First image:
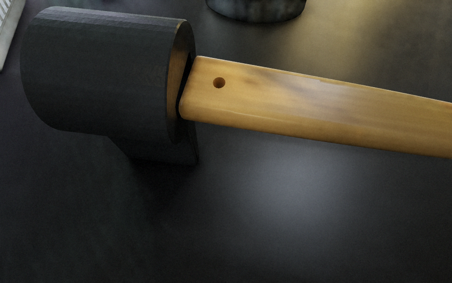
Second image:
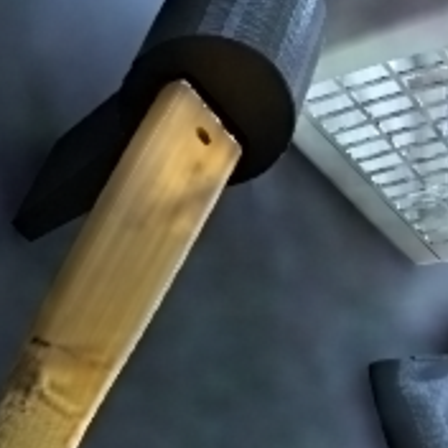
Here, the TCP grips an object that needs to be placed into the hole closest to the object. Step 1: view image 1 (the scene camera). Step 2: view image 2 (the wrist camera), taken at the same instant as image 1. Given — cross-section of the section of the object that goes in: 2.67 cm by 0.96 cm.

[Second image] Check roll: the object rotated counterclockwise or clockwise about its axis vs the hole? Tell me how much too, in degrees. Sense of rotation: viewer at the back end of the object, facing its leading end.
0.4° clockwise
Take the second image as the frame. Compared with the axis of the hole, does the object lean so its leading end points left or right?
Right
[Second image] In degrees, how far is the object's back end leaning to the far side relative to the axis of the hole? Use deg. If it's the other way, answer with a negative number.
-4.3
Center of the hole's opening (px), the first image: (184, 85)
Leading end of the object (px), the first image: (187, 85)
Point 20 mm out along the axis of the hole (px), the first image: (235, 91)
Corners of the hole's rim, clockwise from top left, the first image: (189, 48), (192, 68), (178, 123), (174, 107)
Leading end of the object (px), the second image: (202, 118)
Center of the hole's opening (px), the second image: (203, 116)
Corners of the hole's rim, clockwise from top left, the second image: (153, 89), (185, 67), (253, 143), (220, 163)
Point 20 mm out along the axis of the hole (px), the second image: (184, 161)
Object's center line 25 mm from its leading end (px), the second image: (176, 168)
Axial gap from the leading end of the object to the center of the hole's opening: 1.1 mm
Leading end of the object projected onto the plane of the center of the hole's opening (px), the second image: (203, 116)
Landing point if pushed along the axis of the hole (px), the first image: (184, 85)
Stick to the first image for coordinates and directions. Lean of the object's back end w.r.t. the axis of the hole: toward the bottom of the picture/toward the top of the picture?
Down
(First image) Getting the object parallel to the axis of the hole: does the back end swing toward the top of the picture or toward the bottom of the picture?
Up
